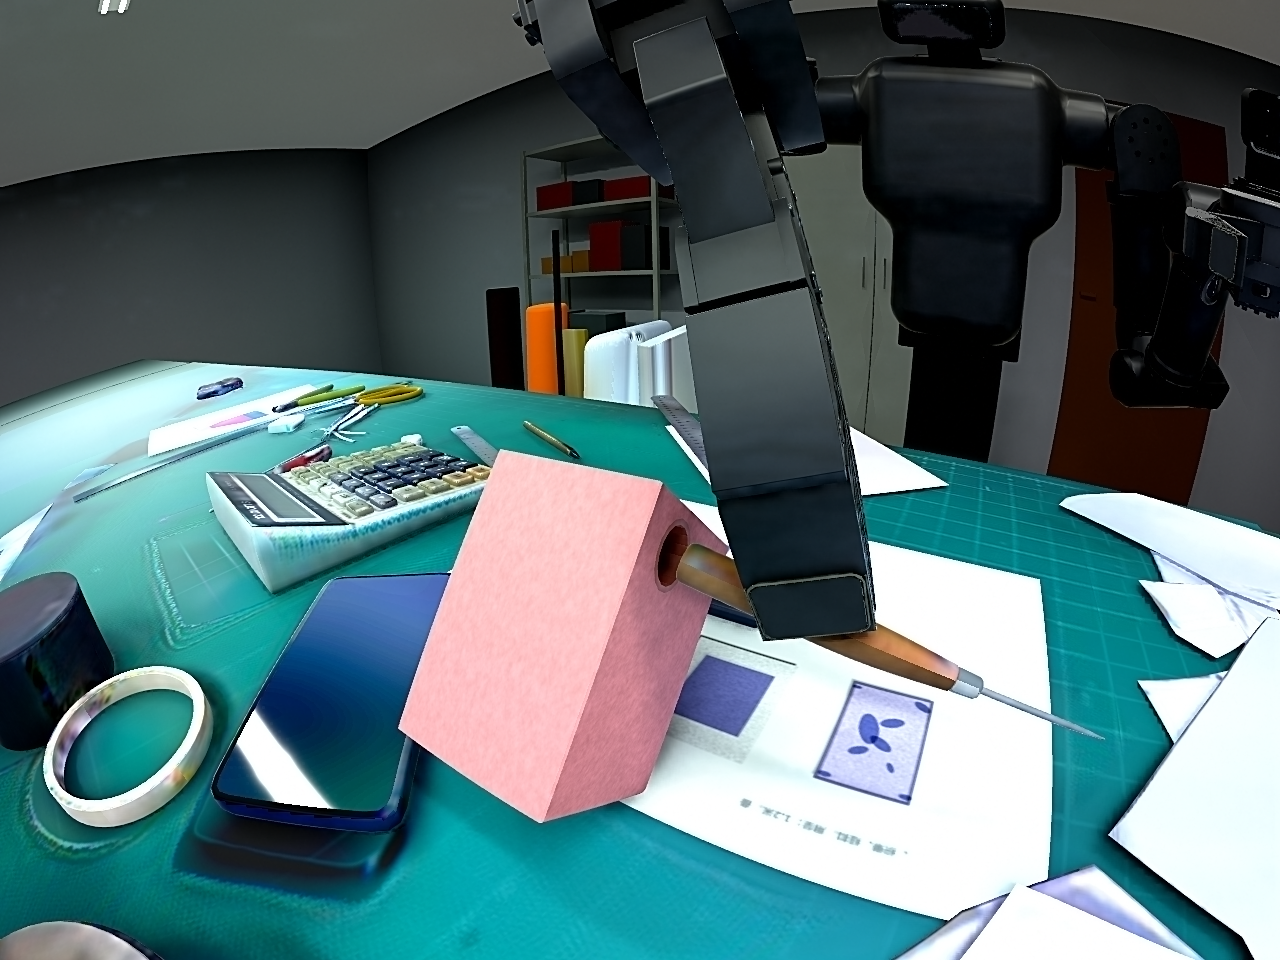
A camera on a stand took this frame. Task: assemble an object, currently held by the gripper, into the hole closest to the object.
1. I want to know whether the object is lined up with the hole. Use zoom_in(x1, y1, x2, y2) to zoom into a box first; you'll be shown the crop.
zoom_in(630, 470, 770, 610)
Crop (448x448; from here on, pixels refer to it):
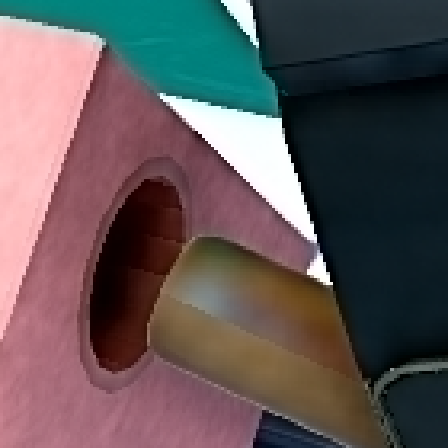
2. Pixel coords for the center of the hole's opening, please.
[138, 275]
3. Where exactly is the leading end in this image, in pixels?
[170, 289]
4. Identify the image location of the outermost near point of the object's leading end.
[156, 288]
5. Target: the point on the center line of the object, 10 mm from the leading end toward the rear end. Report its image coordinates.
[282, 340]
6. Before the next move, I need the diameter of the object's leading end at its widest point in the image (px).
134
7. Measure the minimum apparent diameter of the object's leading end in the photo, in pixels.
26
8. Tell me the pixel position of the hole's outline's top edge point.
[165, 176]
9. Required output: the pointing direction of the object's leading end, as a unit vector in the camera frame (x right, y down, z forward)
[-0.87, -0.38, 0.32]
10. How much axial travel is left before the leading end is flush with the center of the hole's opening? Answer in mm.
3.4 mm
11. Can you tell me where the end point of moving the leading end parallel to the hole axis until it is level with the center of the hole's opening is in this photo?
[134, 279]
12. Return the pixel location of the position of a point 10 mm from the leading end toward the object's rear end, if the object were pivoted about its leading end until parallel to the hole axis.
[283, 318]
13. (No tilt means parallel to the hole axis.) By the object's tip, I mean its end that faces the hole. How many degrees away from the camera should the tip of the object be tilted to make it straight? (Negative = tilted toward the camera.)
11.6°
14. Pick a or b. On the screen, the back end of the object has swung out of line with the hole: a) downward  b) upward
a
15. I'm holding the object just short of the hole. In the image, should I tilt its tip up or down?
Down
